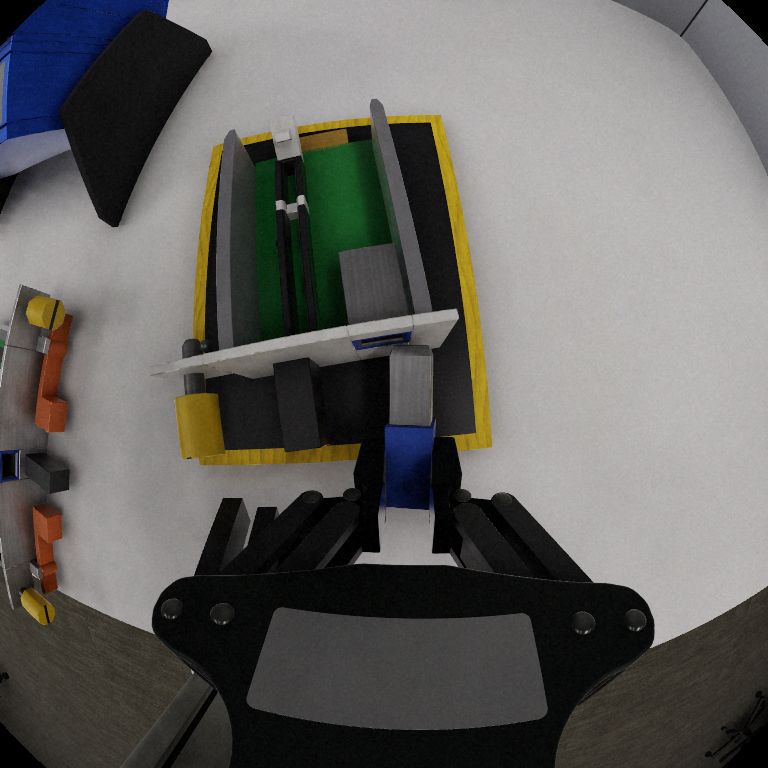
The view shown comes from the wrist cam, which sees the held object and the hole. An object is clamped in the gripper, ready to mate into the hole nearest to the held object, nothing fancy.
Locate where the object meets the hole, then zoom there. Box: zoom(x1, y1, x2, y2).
zoom(280, 290, 500, 510)
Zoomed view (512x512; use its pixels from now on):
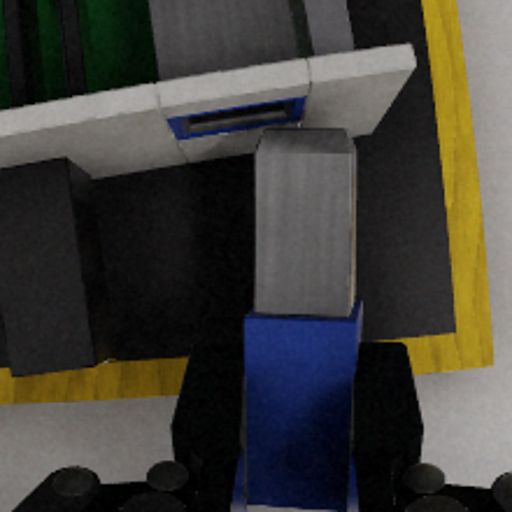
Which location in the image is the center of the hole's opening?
(237, 119)
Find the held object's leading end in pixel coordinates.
(307, 127)
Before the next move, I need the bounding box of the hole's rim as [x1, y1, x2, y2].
[180, 101, 292, 136]
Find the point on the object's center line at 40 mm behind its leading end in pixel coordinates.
(303, 430)
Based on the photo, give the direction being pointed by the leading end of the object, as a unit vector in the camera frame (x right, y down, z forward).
[0.00, -0.99, -0.13]
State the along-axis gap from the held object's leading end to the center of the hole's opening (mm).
2.5 mm
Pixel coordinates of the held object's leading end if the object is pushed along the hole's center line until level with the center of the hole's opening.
(303, 108)
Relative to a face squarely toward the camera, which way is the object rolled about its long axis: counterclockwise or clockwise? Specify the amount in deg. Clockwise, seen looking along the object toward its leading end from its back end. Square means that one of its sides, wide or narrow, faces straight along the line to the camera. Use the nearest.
Counterclockwise, 7 deg
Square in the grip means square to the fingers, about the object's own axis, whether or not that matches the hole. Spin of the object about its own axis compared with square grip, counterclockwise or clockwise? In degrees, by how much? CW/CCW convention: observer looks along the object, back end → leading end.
Counterclockwise, 7 deg
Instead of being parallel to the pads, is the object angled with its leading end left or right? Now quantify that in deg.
0 deg
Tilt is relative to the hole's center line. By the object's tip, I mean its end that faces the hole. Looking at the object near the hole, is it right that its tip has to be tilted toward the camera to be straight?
No
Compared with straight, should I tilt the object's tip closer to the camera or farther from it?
Farther from the camera.
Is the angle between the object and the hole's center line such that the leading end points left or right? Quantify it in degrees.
Right, 10 deg
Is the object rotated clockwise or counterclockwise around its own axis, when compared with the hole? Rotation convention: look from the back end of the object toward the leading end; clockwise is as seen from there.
Counterclockwise
